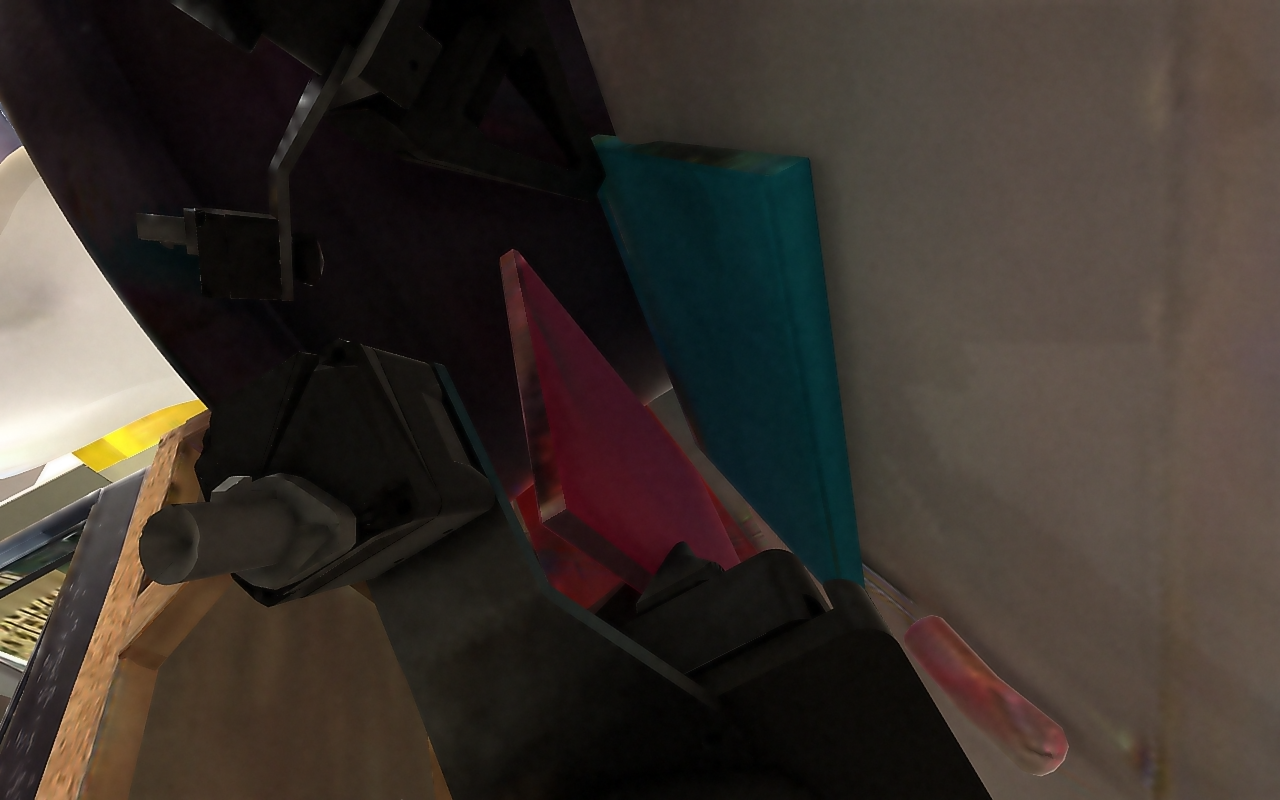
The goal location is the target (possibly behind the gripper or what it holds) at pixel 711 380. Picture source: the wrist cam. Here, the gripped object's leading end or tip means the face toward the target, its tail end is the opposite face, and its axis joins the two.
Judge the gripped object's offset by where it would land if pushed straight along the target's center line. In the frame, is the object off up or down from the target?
down
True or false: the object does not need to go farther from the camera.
True
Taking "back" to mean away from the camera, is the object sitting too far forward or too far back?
too far back
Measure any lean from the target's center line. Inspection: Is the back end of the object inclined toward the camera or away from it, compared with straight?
The back end is inclined 14.1° away from the camera.
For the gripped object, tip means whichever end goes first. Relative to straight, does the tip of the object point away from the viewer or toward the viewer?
toward
